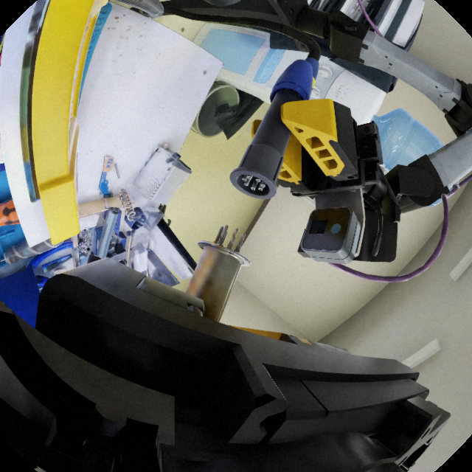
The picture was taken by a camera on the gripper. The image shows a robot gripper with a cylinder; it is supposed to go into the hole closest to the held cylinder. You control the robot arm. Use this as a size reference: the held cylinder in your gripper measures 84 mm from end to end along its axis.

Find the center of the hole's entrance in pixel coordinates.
(252, 185)
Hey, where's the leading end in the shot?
(233, 231)
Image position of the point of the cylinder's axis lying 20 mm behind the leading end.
(219, 266)
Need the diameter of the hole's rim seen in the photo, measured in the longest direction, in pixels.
35
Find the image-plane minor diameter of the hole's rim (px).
17
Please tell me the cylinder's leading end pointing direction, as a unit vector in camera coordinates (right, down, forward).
[0.36, -0.89, 0.28]
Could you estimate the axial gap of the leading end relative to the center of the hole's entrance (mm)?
32.4
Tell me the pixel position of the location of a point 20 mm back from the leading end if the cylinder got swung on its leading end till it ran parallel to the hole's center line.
(218, 266)
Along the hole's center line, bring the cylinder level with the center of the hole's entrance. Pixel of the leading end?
(254, 180)
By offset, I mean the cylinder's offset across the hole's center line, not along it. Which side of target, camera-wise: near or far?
Near.
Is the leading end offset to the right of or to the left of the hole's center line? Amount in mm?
0.1 mm right
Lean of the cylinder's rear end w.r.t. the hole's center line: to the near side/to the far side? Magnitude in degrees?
2° to the near side
